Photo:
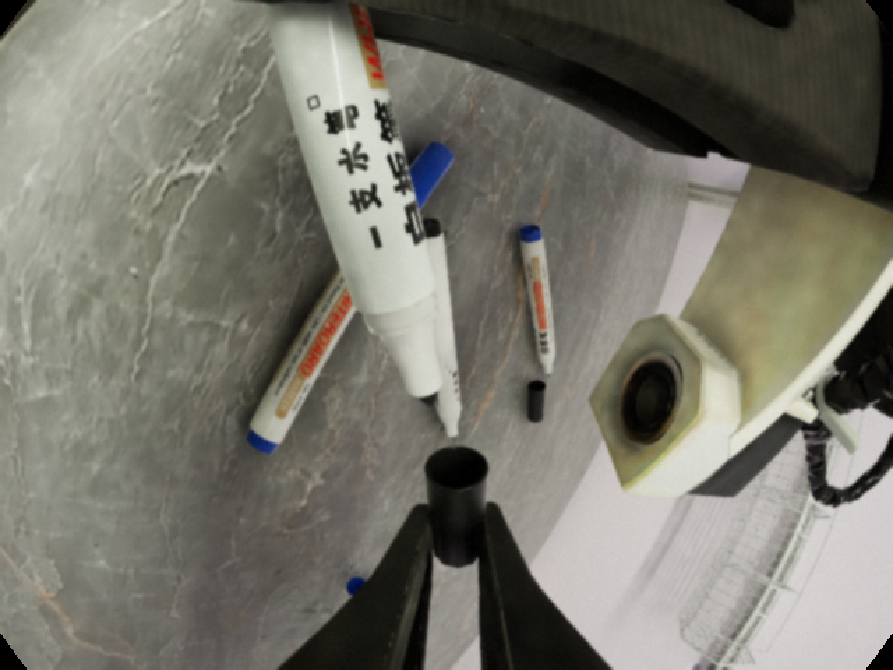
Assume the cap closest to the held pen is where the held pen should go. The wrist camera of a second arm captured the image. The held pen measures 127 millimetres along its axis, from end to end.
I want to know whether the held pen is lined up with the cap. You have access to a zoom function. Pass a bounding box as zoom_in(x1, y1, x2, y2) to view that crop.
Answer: zoom_in(340, 250, 630, 540)
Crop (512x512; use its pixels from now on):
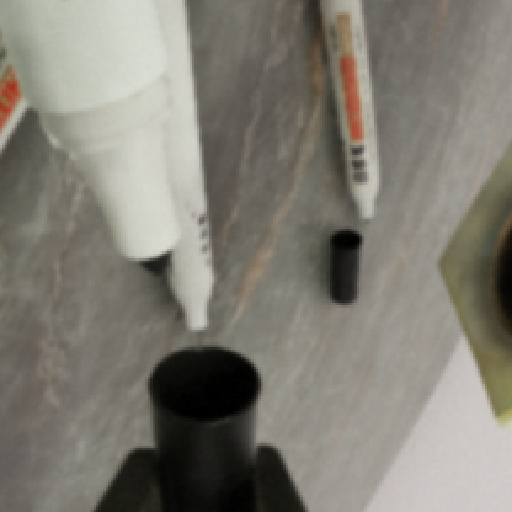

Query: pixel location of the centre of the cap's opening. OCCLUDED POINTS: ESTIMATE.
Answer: (204,382)

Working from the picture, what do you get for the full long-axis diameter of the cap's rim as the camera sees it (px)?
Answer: 99

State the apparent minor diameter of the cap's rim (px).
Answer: 68

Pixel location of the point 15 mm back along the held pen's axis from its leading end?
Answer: (122,157)

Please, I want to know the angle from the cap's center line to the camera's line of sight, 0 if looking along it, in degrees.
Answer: 45

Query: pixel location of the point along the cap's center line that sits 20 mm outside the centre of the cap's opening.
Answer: (202,249)

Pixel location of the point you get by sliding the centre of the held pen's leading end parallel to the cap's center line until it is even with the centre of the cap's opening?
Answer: (167,387)

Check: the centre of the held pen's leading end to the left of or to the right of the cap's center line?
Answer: Left

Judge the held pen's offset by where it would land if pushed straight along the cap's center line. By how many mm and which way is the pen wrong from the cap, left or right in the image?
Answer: 5 mm left

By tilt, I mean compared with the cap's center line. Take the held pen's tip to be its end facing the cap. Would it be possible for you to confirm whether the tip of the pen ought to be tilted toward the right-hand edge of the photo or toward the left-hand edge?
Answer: It ought to be tilted toward the left-hand edge.

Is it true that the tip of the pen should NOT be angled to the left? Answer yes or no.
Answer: no

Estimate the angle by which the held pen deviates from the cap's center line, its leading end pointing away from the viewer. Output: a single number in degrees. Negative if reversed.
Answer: 6
